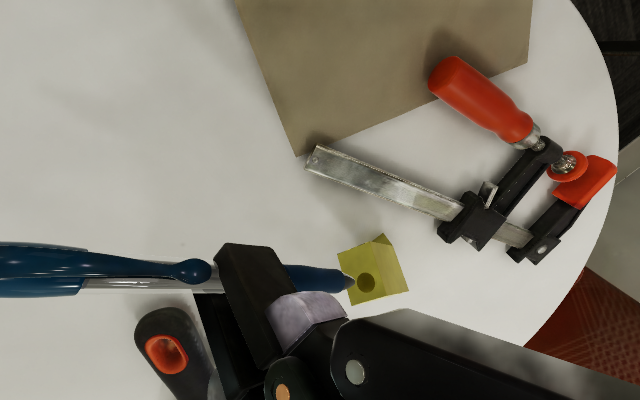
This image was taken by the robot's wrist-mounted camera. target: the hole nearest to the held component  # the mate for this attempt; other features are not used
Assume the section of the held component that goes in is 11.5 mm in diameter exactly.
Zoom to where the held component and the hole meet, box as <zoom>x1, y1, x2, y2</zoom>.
<zoom>290, 230, 410, 350</zoom>
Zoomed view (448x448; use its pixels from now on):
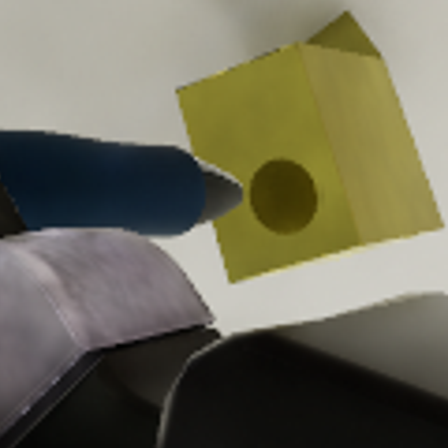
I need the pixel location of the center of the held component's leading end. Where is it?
(232,193)
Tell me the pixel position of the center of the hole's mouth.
(282,196)
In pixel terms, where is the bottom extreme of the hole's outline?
(287,234)
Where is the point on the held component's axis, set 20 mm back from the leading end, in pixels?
(150,190)
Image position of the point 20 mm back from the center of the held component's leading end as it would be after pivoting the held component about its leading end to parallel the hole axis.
(160,199)
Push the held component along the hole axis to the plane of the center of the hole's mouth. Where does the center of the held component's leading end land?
(314,187)
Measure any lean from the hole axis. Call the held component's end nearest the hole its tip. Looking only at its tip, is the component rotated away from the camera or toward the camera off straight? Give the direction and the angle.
Toward the camera, 4°
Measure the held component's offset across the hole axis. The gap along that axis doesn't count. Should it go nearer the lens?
No
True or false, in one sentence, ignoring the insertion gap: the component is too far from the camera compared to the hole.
False, it is not too far from the camera.
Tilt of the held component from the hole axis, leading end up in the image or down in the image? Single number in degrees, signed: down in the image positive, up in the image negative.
3
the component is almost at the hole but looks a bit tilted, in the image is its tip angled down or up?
its tip is angled down.
